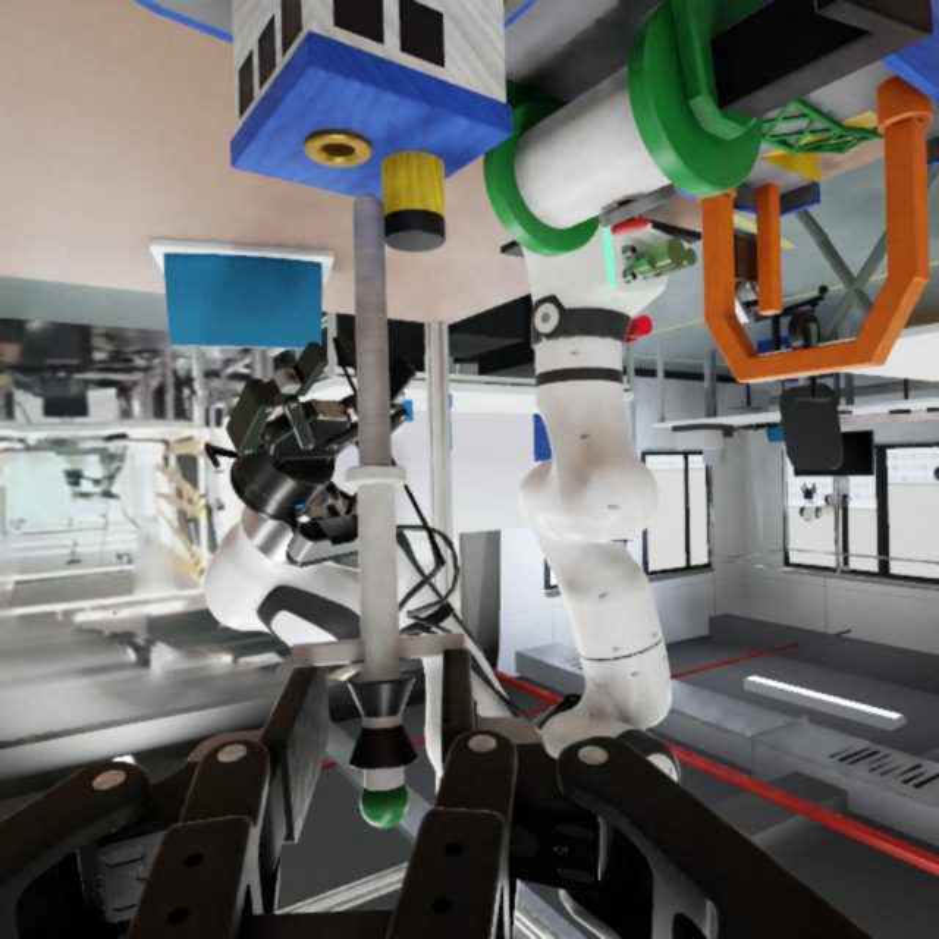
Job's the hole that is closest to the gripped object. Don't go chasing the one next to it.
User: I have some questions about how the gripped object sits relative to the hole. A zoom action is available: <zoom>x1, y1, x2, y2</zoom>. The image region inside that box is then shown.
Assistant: <zoom>230, 120, 430, 320</zoom>
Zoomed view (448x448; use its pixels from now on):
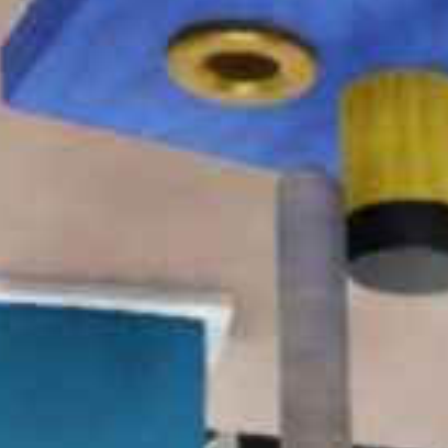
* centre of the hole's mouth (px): [242, 73]
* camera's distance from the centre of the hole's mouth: 19.4 cm
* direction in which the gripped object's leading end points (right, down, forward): [-0.05, -0.98, 0.17]
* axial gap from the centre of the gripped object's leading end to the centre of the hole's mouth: 9.8 mm
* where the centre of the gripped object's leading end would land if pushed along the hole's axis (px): [307, 90]
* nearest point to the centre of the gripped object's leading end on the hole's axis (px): [244, 159]
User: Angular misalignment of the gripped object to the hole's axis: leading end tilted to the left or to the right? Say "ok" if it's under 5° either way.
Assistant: ok
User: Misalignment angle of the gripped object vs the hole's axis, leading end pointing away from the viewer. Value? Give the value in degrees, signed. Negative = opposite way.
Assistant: 10
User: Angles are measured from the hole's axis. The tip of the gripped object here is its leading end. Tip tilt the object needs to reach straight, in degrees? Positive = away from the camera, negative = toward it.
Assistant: -10°
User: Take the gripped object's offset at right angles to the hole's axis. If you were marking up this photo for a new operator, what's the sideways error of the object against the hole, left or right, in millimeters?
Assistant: Right, 7.3 mm
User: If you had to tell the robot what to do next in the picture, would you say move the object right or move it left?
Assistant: I'd say move it left.
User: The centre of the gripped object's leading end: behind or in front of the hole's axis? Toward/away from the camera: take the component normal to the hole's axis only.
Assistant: behind
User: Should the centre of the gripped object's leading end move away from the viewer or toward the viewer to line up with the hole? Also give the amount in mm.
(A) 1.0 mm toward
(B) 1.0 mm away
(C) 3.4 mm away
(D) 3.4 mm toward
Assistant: D
